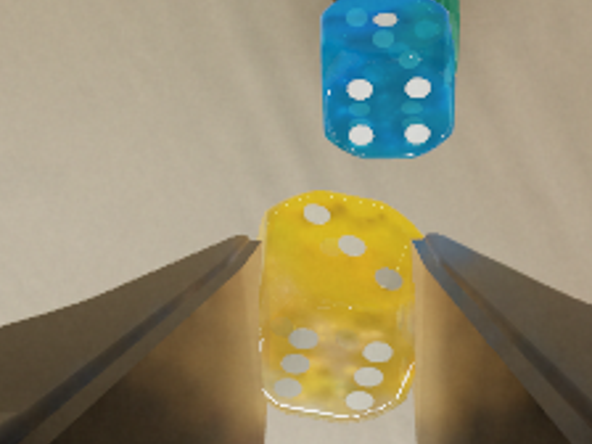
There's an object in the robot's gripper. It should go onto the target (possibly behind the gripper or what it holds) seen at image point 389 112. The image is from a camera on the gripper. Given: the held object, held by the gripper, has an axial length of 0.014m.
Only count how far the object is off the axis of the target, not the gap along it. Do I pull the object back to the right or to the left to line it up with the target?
right
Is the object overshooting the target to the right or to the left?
left
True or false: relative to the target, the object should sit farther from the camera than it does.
True
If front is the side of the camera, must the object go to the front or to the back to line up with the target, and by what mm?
To the back, 0.8 mm.
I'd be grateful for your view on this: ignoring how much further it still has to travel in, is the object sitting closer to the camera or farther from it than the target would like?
closer
